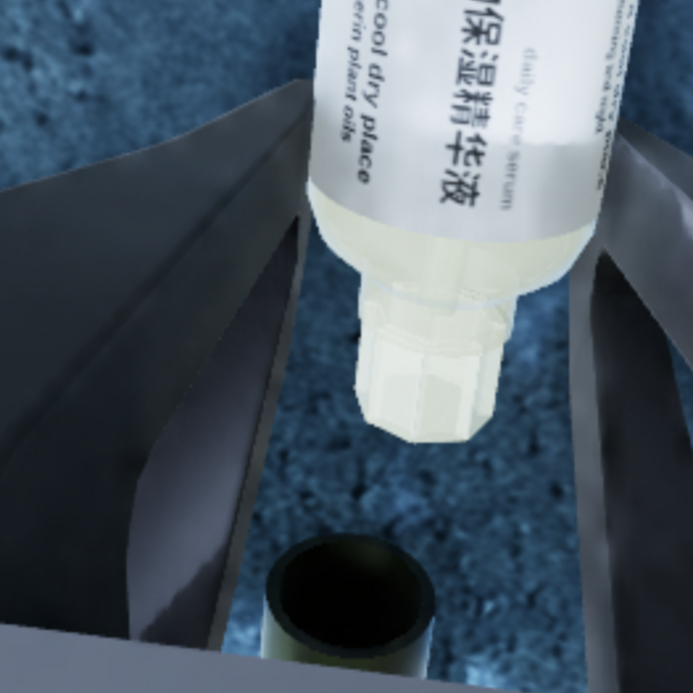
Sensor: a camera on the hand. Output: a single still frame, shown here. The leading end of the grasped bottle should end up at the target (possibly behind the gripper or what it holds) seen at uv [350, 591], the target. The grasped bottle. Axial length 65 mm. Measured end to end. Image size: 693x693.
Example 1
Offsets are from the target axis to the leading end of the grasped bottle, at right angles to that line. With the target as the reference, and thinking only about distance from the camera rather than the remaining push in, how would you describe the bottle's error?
Further from the camera than the target
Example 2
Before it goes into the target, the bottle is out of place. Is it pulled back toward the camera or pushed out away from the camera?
Pushed out
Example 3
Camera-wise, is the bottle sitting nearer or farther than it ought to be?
farther
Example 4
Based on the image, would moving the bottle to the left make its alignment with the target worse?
No
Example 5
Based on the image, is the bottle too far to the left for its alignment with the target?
No
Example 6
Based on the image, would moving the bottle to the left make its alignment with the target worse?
No
